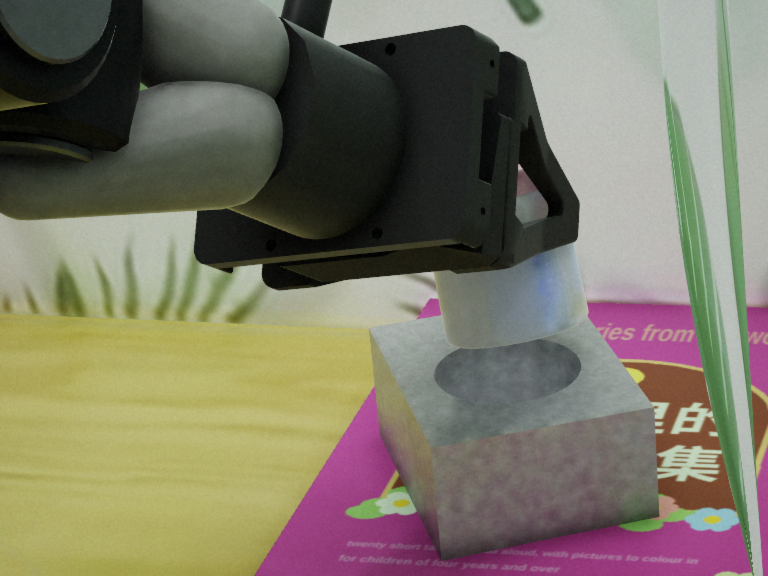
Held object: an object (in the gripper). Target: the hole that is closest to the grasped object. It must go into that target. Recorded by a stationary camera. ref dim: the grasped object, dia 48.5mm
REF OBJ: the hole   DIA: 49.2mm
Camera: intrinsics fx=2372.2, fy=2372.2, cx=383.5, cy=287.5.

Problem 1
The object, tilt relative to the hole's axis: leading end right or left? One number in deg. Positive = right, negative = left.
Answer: 7.0
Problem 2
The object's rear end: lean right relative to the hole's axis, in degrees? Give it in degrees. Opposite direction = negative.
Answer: -7.0
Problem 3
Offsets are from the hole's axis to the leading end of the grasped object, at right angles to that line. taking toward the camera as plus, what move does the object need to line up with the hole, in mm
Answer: +5.9 mm
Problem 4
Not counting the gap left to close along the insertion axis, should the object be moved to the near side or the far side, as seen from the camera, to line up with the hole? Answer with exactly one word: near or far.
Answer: near
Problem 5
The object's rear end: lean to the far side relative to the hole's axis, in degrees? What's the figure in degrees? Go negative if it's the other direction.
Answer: 14.1
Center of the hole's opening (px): (507, 369)
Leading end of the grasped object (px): (517, 329)
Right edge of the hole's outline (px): (581, 364)
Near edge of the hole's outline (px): (509, 403)
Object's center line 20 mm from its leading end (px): (506, 272)
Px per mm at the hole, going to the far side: 1.3
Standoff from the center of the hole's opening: 11.7 mm
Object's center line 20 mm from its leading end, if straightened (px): (513, 275)
